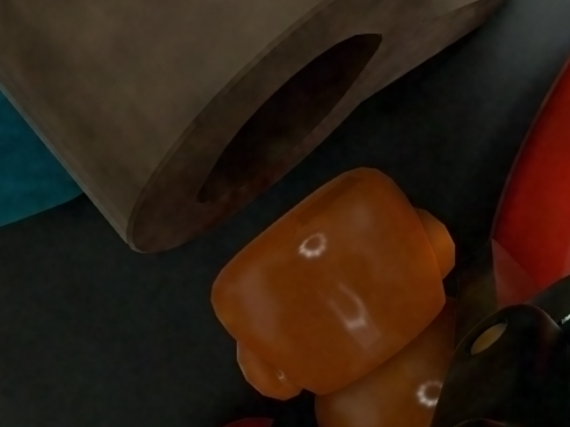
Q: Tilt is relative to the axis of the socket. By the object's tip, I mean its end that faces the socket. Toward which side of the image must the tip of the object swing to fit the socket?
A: Left

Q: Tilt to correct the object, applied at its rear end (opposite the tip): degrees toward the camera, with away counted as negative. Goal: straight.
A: 6°

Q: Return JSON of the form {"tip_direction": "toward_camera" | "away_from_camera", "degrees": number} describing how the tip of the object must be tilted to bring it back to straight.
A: {"tip_direction": "away_from_camera", "degrees": 6}

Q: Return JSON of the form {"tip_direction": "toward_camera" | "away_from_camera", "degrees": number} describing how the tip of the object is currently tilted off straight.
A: {"tip_direction": "toward_camera", "degrees": 6}

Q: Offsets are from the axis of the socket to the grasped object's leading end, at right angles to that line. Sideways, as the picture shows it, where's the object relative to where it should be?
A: Too far left
